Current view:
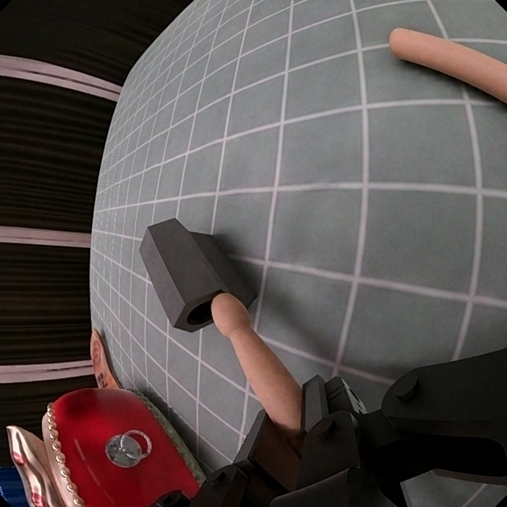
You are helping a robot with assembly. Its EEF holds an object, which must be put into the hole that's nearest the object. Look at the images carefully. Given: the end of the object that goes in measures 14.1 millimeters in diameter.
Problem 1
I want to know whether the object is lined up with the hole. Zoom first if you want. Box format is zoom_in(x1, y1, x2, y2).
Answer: zoom_in(100, 220, 300, 420)
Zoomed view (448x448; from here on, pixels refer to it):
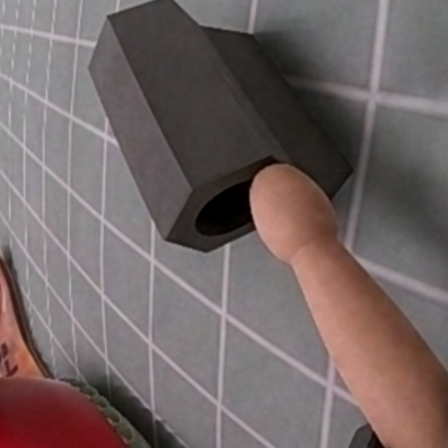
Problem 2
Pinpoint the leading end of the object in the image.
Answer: (267, 172)
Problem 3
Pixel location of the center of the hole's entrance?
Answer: (235, 208)
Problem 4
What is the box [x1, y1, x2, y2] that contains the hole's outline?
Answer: [194, 179, 274, 236]
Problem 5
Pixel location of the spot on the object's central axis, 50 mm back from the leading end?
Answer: (414, 406)
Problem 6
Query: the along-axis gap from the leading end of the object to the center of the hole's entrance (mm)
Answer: 1.1 mm
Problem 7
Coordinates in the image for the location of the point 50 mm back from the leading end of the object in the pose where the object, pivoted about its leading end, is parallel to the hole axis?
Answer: (428, 397)
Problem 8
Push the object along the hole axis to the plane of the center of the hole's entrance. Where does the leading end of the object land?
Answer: (264, 168)
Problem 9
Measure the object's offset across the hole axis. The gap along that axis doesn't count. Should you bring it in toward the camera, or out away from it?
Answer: Out away from it
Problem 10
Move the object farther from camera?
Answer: Yes
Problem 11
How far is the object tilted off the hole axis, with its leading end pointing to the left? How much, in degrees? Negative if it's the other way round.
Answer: -3
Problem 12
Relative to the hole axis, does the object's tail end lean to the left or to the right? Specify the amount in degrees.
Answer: left, 3°
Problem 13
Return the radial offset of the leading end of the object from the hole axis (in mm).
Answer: 12.3 mm
